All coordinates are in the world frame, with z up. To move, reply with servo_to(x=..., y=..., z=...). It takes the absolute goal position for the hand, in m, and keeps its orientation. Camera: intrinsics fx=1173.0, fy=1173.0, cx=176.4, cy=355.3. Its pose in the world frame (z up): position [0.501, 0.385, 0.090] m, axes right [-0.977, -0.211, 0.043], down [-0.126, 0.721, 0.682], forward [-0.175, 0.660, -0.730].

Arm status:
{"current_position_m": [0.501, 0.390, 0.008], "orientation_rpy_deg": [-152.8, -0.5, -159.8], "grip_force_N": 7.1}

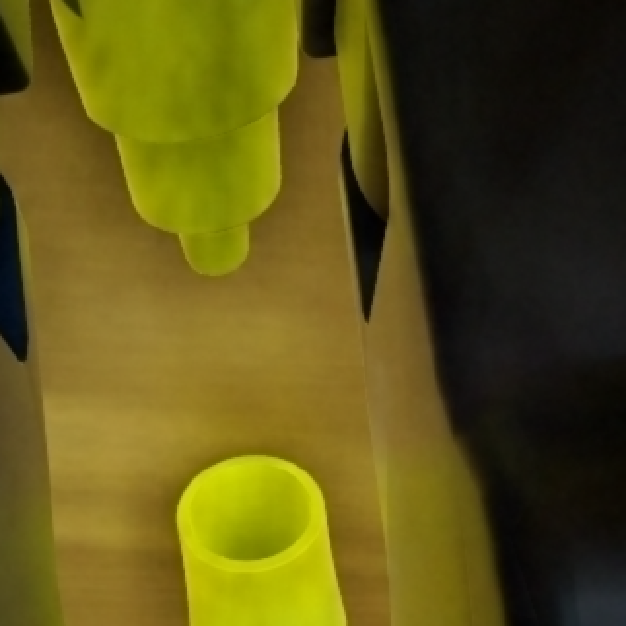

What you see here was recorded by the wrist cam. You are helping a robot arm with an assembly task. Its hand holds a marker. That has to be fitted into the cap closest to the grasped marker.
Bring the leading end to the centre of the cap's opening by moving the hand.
servo_to(x=0.490, y=0.423, z=0.006)
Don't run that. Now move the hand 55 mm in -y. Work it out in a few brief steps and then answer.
Now at [0.501, 0.390, 0.008]
Move by [0.000, -0.055, 0.000]
x: 0.501 + 0.000 = 0.501
y: 0.390 - 0.055 = 0.335
z: 0.008 + 0.000 = 0.008
So: servo_to(x=0.501, y=0.335, z=0.008)
